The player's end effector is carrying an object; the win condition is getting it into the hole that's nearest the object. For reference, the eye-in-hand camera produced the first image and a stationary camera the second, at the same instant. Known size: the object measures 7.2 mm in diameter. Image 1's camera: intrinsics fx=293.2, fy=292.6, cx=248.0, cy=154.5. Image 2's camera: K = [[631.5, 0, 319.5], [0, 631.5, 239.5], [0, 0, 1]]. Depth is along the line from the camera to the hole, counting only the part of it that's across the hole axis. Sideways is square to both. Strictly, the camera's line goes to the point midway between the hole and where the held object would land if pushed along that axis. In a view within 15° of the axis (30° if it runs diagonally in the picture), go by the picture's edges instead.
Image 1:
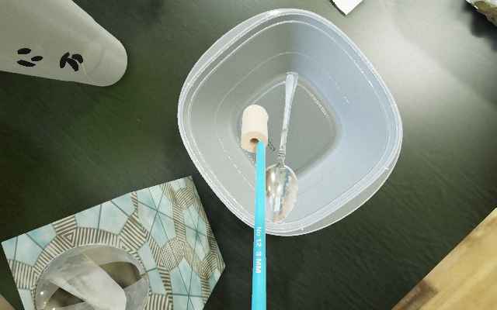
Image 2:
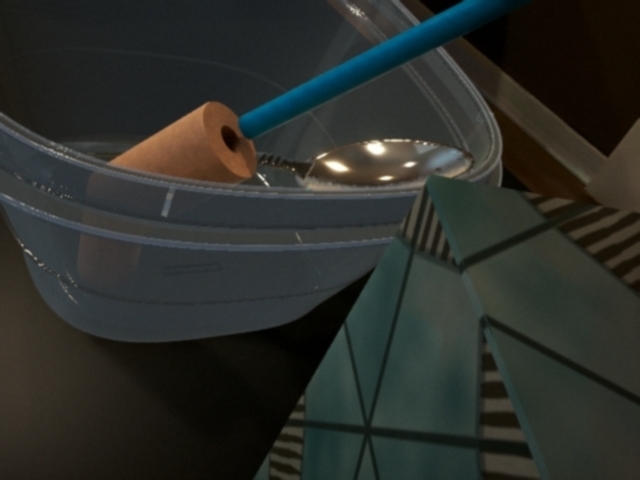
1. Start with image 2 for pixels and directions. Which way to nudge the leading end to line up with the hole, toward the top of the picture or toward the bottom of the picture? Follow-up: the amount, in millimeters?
down, 0.7 mm
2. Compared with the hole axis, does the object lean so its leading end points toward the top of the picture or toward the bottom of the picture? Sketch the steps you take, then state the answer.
Leading end at (244, 129)
50 mm back along its center line: (402, 49)
If it were straight, that would be at (399, 41)
The difference has a component of 8.0 px toward the bottom of the picture
At about 4.06 px/mm, that's 8.0 / 4.06 = 2.0 mm
Its back end leans asin(2.0 / 50) = 2° that way, so its leading end points toward the top of the picture
Answer: up
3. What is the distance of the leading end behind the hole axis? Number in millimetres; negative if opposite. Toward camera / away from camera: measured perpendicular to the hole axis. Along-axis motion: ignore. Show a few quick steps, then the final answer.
Image 2: leading end at (244, 129), hole at (231, 139)
Image 1: leading end at (260, 144), hole at (254, 142)
Let g be the gap along the axis, d the offset away from image 2's camera, and s the offset downward in image 2
s ≈ -0.7 mm
In image 2 it looks 4.6 mm out along the axis: 0.88 g + 0.47 d = 4.6
In image 1 it looks 5.7 mm across the axis (right is positive): 0.98 d - 0.19 s = 5.7
Solving: g = 2.2 mm, d = 5.7 mm
Answer: 5.7
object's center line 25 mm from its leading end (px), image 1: (260, 163)
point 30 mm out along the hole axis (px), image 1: (253, 164)
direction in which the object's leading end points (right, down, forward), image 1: [0.04, -0.65, 0.76]
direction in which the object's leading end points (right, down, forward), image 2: [-0.85, 0.33, 0.41]
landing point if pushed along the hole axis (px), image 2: (238, 132)
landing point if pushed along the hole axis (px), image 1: (260, 142)
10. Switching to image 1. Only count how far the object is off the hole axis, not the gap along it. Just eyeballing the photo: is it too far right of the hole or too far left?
It's too far right.
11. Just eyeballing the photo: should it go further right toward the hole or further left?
It should go further left.
